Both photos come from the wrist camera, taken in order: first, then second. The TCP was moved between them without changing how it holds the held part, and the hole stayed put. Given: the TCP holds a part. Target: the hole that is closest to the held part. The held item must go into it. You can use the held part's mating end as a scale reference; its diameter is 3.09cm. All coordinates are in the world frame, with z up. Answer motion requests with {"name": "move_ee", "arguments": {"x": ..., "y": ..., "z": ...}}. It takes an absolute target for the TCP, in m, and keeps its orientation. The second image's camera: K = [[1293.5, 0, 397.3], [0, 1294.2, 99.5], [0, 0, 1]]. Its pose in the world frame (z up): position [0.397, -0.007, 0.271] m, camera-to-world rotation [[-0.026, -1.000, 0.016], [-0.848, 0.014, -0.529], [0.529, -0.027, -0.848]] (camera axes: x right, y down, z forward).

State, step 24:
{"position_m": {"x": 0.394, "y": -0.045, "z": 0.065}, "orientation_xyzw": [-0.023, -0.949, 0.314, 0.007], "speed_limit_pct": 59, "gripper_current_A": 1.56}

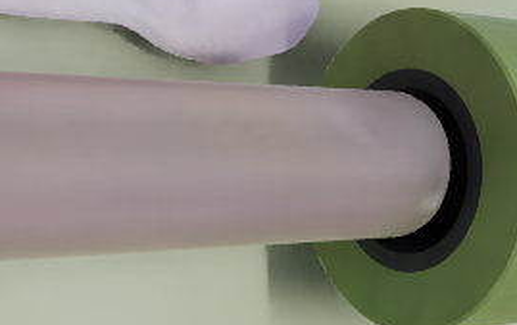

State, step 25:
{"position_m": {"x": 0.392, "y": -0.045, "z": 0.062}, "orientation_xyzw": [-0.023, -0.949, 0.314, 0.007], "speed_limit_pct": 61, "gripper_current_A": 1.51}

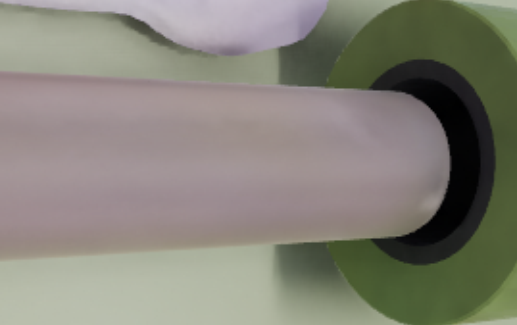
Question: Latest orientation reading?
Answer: [-0.023, -0.949, 0.314, 0.007]

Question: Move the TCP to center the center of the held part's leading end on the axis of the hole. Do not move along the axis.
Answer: {"name": "move_ee", "arguments": {"x": 0.392, "y": -0.046, "z": 0.065}}

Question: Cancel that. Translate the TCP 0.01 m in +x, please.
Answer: {"name": "move_ee", "arguments": {"x": 0.402, "y": -0.045, "z": 0.062}}
